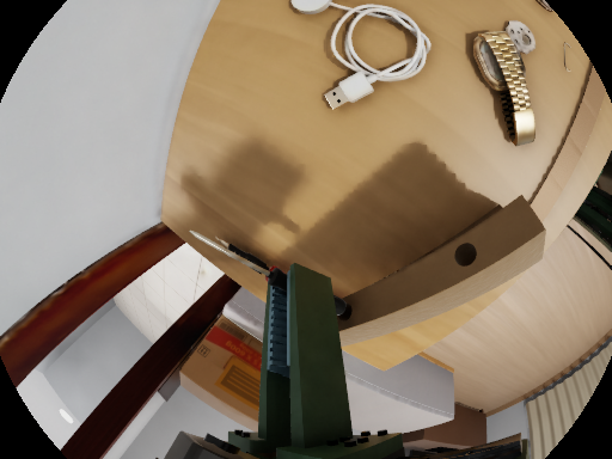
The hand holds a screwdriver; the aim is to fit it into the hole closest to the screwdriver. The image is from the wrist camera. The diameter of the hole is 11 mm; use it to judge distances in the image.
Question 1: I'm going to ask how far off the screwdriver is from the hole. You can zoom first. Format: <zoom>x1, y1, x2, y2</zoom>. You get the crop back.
<zoom>300, 250, 420, 370</zoom>
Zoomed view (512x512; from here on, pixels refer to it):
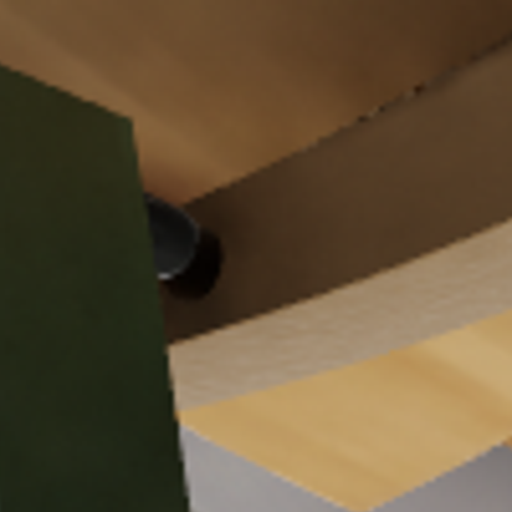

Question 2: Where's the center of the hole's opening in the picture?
(192, 264)

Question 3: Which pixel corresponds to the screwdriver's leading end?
(178, 247)

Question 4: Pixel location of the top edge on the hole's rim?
(203, 226)

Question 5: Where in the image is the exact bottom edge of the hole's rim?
(180, 301)

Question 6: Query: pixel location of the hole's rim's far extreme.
(165, 256)

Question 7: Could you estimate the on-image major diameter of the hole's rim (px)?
78 px

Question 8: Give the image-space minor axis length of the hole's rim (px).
57 px

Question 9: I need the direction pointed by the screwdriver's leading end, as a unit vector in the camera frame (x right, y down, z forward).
[0.78, 0.49, 0.40]

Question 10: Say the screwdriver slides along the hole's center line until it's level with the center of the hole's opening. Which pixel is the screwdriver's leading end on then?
(194, 252)

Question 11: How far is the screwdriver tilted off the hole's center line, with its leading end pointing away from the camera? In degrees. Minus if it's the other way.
-4.3
